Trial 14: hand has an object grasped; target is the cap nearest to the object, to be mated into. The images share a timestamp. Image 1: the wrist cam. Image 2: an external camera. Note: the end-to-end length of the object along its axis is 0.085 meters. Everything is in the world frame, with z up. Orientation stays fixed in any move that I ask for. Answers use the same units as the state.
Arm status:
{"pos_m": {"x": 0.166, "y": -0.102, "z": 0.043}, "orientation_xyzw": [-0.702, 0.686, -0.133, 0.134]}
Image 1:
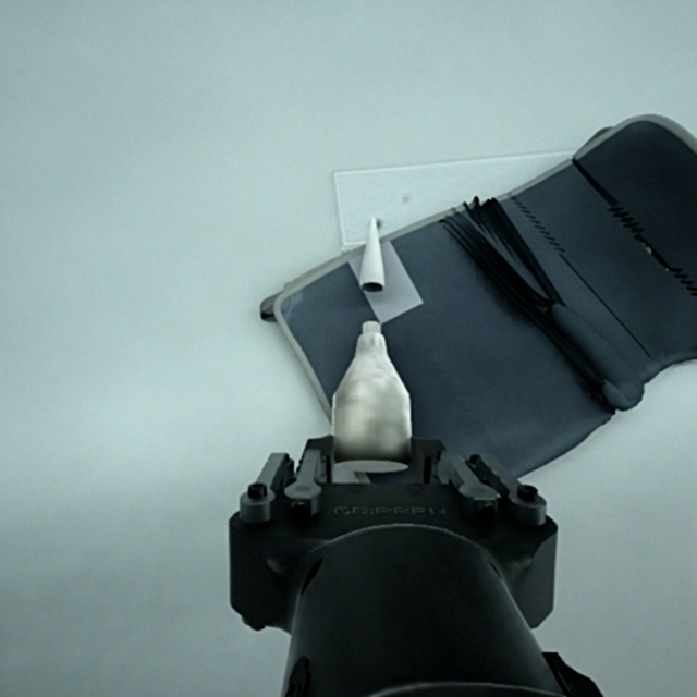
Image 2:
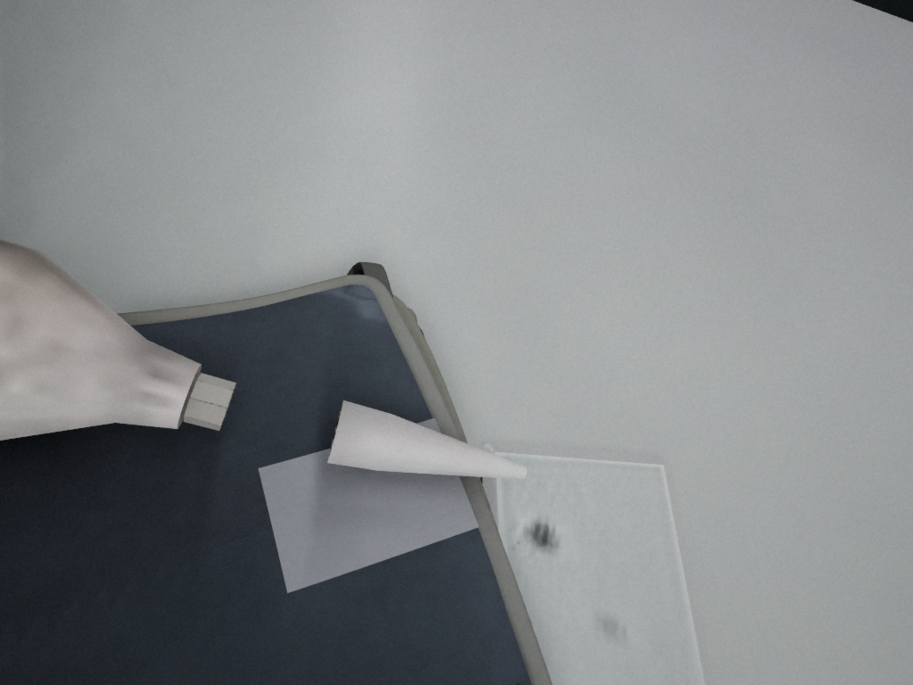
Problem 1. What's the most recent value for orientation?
[-0.702, 0.686, -0.133, 0.134]
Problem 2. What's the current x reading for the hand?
0.166
